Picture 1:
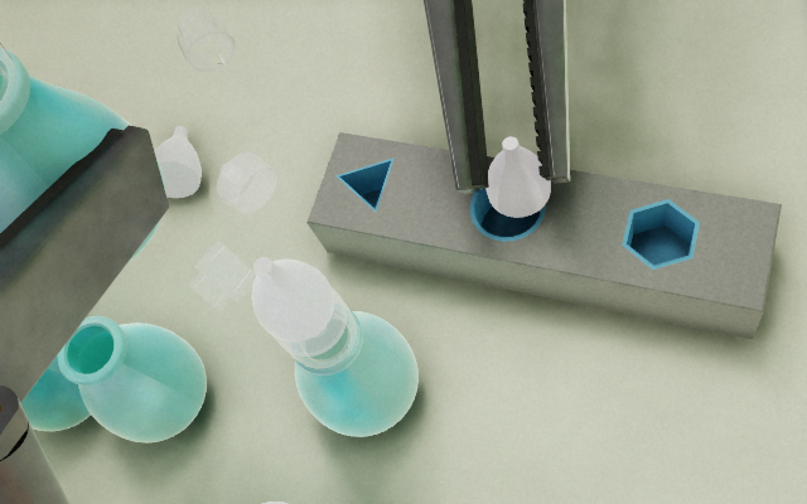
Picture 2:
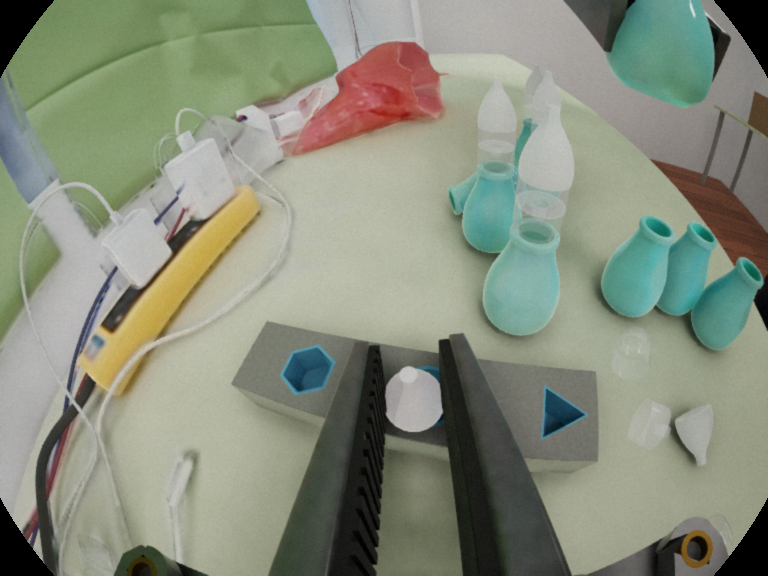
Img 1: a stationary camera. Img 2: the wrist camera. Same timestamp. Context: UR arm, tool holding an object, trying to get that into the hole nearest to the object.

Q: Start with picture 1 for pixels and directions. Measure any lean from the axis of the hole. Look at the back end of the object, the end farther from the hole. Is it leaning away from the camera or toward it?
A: Away

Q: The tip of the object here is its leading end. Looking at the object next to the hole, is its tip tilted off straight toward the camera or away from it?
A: Its tip is tilted off toward the camera.

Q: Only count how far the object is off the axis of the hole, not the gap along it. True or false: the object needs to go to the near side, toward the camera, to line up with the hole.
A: True

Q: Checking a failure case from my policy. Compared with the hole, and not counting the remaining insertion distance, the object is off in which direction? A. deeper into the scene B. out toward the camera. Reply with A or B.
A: A

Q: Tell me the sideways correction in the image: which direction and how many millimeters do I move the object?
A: Left, 5 mm

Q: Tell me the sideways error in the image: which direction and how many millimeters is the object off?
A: Right, 5 mm
